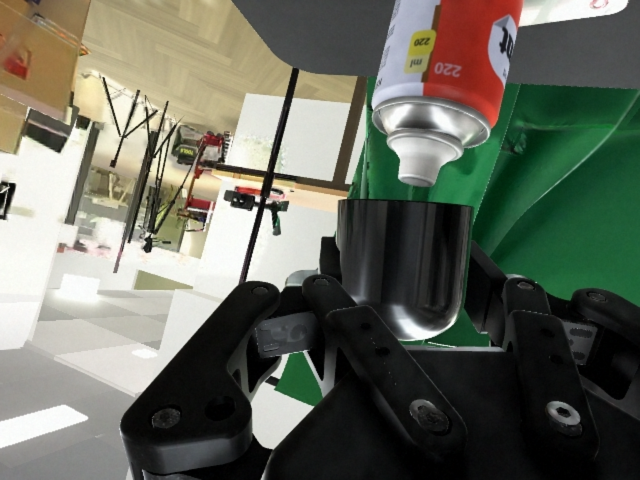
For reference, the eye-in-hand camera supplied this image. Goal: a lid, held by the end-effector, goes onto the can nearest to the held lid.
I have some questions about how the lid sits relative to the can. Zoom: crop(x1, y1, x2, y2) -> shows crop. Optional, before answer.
crop(260, 80, 530, 350)
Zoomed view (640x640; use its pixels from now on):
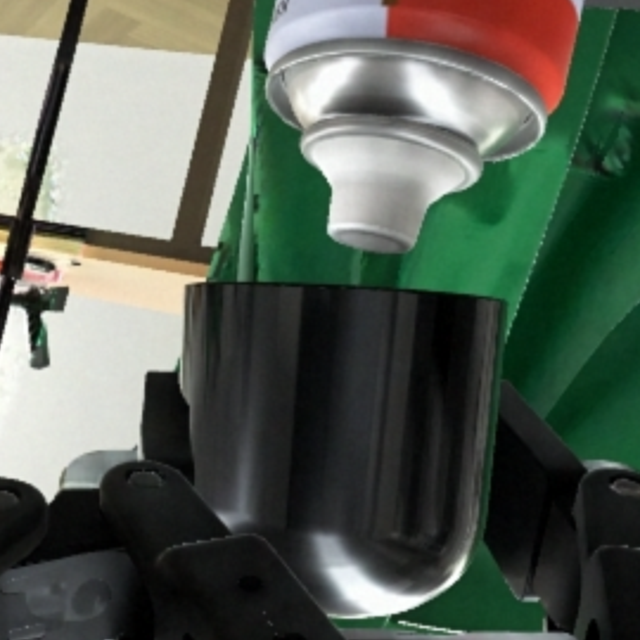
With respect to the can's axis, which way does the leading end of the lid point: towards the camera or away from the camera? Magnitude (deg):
Towards, 8 degrees
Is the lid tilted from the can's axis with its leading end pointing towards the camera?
Yes
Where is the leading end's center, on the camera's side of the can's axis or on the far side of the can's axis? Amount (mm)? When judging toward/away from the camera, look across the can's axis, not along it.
Camera's side, 9.2 mm
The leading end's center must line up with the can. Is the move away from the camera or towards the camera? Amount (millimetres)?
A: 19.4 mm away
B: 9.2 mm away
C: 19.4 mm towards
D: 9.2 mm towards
B
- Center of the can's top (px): [369, 242]
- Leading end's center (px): [340, 294]
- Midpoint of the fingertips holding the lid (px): [315, 414]
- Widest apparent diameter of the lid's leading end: 324 px
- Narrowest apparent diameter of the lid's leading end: 17 px
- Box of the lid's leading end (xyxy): [184, 281, 508, 305]
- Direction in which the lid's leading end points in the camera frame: [0.06, -1.00, -0.05]
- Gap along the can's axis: 12.0 mm
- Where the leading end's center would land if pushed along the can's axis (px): [356, 226]
